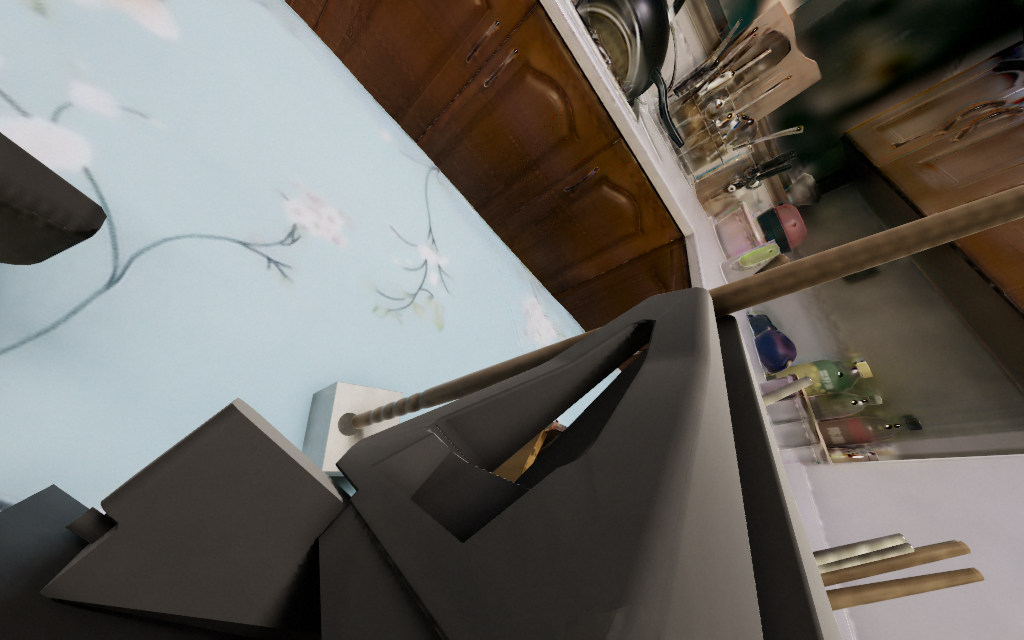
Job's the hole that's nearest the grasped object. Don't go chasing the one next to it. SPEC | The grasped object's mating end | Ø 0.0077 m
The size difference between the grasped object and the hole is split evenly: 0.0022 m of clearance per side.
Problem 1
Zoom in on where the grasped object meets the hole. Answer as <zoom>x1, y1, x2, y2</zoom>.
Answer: <zoom>300, 380, 400, 480</zoom>
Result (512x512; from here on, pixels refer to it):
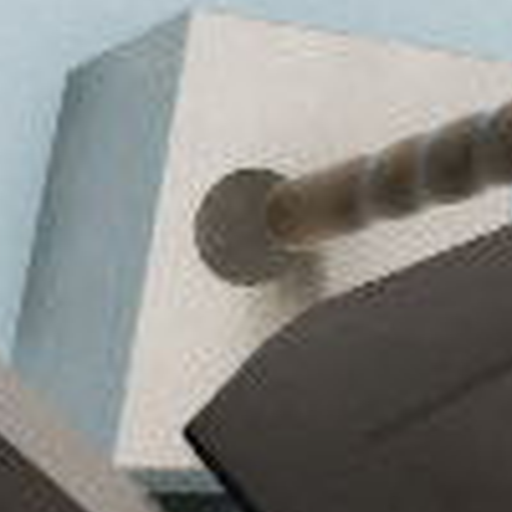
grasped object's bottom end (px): (296, 214)
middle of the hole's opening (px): (252, 225)
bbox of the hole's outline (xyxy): [192, 166, 310, 286]
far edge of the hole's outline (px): (308, 207)
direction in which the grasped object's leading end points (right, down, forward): [-0.71, 0.33, 0.62]
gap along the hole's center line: 2.4 mm
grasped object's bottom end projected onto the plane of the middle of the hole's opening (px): (286, 217)
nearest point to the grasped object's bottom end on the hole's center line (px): (263, 222)
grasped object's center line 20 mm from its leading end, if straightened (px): (388, 183)

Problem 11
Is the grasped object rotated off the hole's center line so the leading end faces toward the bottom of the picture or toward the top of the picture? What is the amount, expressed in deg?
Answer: 0°

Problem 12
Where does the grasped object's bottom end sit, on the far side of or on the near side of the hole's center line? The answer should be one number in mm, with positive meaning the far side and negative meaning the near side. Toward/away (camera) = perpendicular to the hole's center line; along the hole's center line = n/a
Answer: 3.6

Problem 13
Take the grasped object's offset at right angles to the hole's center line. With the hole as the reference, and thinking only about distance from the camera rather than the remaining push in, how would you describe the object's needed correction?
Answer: Closer to the camera
